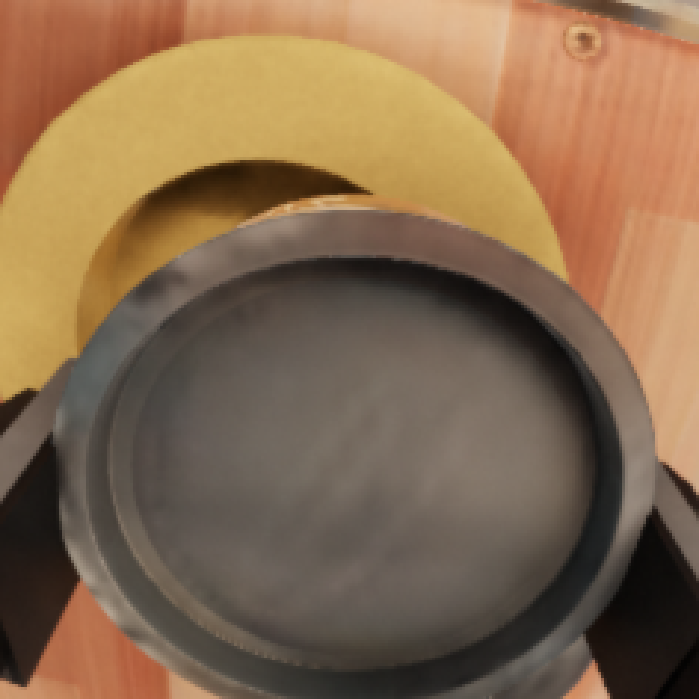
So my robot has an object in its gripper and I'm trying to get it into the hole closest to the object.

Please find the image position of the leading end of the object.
(352, 405)
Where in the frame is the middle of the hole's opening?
(262, 358)
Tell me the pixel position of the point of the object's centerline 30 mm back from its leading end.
(352, 525)
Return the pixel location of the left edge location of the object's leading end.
(146, 372)
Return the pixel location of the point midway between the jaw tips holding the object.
(348, 446)
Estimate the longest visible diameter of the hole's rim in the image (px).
389 px
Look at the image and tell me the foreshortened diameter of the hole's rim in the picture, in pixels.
352 px
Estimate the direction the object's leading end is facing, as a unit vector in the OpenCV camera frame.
[-0.04, -0.32, 0.95]
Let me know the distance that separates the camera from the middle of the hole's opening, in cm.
11.5 cm
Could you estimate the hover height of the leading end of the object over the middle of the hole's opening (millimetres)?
15 mm
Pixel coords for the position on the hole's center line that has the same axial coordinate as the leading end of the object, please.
(250, 401)
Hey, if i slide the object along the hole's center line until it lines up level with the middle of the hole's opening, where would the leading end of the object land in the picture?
(352, 361)
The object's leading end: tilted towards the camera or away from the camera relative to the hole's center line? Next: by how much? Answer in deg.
away, 3°
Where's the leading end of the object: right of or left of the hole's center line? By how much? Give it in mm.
right, 15 mm
